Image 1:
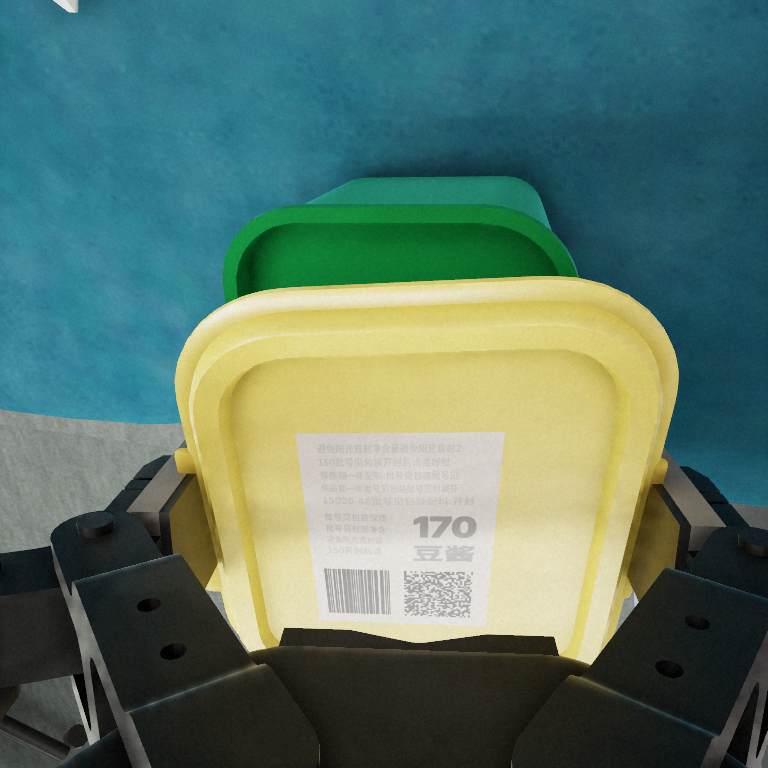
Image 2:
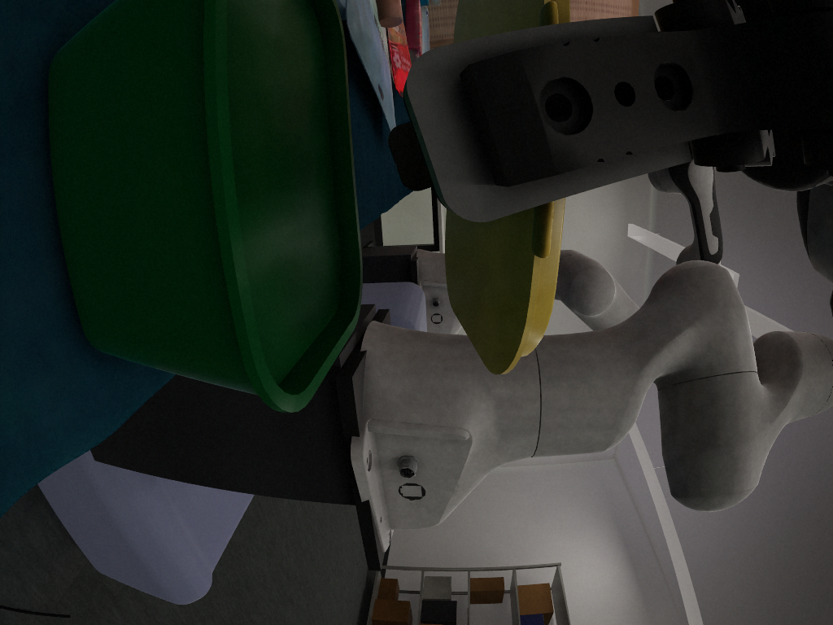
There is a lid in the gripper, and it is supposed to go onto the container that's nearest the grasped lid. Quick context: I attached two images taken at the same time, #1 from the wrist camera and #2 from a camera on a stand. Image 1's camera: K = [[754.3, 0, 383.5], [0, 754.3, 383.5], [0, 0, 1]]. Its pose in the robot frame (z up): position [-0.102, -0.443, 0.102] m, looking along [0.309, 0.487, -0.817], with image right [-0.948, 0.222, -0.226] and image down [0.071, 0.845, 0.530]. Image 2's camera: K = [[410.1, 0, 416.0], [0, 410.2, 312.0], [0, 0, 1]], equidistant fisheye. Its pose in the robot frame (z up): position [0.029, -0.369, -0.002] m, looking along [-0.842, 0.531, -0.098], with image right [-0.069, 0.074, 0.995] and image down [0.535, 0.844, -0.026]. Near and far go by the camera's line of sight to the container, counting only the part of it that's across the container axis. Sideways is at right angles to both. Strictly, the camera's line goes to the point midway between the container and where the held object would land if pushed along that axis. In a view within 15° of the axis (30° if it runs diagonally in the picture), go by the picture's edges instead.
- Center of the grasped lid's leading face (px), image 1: x=417, y=516
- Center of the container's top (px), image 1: x=394, y=413
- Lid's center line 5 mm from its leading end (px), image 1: x=416, y=538
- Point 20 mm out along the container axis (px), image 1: x=372, y=470
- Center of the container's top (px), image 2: x=312, y=151
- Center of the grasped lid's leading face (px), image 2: x=477, y=129
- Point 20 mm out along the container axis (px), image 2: x=409, y=142
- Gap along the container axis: 34.4 mm
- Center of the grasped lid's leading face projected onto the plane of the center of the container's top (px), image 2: x=327, y=140
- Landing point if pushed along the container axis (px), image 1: x=447, y=407

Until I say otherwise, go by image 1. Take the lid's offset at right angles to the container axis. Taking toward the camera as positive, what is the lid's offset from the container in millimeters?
5.9 mm

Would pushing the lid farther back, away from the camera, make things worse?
No

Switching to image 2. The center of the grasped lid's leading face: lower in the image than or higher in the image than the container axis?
Higher

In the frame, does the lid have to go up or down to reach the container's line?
It has to go down in the frame.

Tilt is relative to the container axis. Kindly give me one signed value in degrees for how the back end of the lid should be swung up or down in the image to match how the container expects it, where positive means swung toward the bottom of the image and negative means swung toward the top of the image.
-6°

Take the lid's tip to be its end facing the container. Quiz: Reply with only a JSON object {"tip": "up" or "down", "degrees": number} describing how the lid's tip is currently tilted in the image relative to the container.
{"tip": "up", "degrees": 6}
